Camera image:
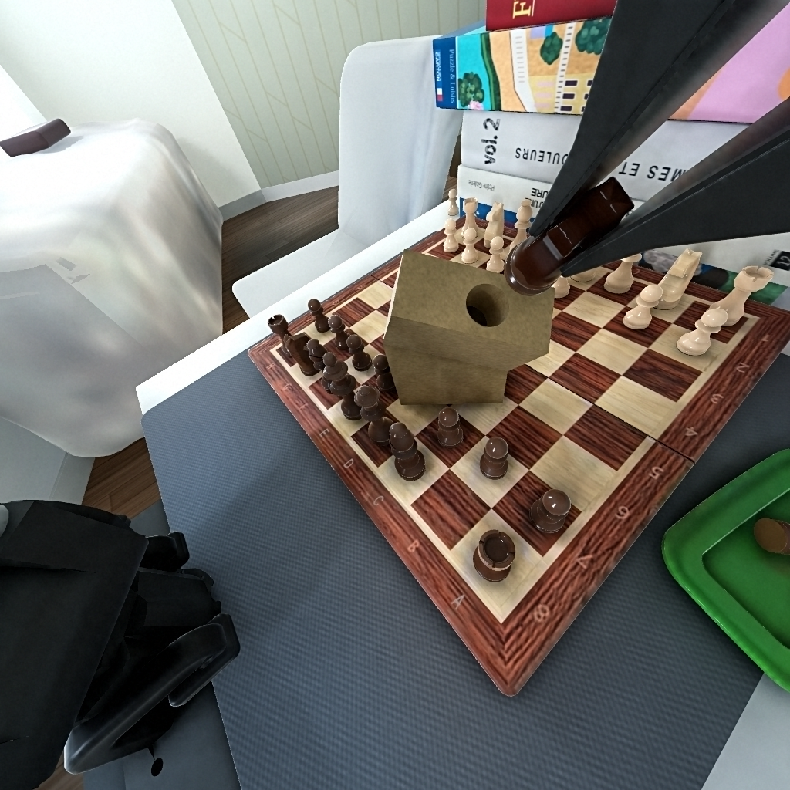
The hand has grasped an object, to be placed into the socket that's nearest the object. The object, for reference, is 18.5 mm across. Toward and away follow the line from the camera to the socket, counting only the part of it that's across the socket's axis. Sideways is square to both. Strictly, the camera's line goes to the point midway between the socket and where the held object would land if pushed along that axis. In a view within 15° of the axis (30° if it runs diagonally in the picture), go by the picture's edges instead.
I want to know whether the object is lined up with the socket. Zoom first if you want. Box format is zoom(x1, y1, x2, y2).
zoom(340, 90, 640, 390)
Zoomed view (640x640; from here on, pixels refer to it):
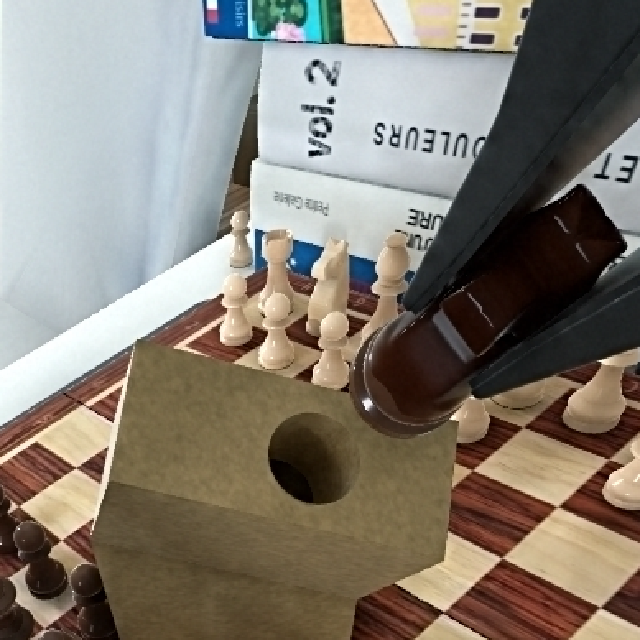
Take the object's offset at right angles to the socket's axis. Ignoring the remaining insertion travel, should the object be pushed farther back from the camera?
No.
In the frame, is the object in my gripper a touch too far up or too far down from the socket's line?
down
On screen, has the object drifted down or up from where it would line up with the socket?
Down
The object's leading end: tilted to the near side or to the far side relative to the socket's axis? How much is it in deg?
Far side, 8°
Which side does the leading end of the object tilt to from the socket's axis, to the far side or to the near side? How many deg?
Far side, 8°
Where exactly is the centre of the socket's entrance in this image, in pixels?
(314, 458)
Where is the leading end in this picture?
(402, 383)
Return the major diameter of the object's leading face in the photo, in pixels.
113 px
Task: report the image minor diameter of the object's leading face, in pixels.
108 px
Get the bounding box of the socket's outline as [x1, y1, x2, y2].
[268, 412, 360, 504]
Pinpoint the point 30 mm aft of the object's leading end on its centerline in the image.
(529, 275)
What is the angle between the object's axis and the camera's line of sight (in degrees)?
34°
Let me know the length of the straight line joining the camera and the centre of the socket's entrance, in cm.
14.6 cm
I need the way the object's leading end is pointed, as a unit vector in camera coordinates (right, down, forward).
[-0.06, 0.02, 1.00]
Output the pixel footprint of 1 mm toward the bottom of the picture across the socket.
4.9
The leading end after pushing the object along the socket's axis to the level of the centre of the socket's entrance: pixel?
(324, 458)
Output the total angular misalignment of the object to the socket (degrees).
8°
